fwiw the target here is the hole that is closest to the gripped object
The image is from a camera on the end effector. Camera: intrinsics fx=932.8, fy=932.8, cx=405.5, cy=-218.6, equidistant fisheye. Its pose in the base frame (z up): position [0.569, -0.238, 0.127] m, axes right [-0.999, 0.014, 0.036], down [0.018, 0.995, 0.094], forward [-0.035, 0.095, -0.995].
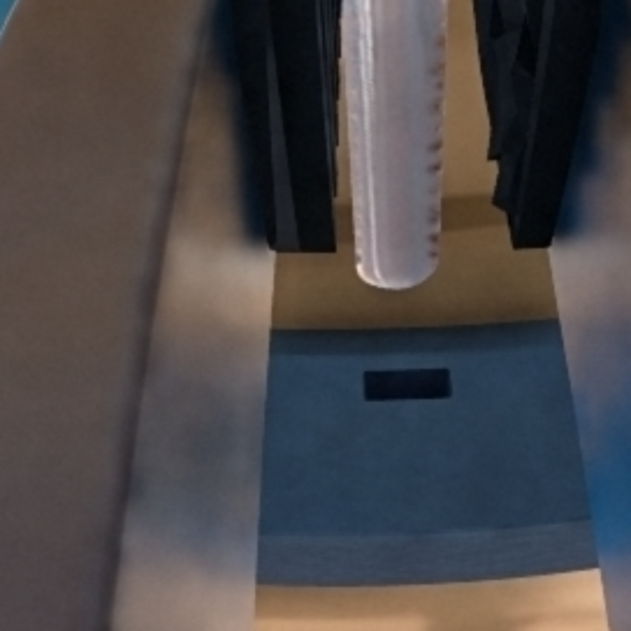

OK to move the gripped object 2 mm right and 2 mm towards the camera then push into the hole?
Not yet. That move goes the wrong way. Swing the gripped object's rear end 3 deg towards the camera, pivoting on its leading end. Shift the gripped object 2 mm right and 2 mm away from the camera. Then guide it straight in.

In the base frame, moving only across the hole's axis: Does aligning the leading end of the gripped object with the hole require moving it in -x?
yes

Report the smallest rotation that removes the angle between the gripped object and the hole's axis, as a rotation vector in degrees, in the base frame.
[-3, 0, 0]

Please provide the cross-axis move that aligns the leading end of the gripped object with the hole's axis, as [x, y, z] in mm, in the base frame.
[-1.6, -0.6, -1.6]

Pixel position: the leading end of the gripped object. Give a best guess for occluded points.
(394, 283)

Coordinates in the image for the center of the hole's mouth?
(406, 384)

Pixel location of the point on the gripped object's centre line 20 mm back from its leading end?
(393, 180)

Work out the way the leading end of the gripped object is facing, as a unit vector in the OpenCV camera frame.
[0.00, 0.92, 0.39]

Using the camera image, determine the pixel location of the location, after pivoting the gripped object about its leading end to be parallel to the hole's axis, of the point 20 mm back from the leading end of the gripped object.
(393, 186)

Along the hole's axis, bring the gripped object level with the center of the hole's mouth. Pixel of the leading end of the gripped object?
(396, 394)
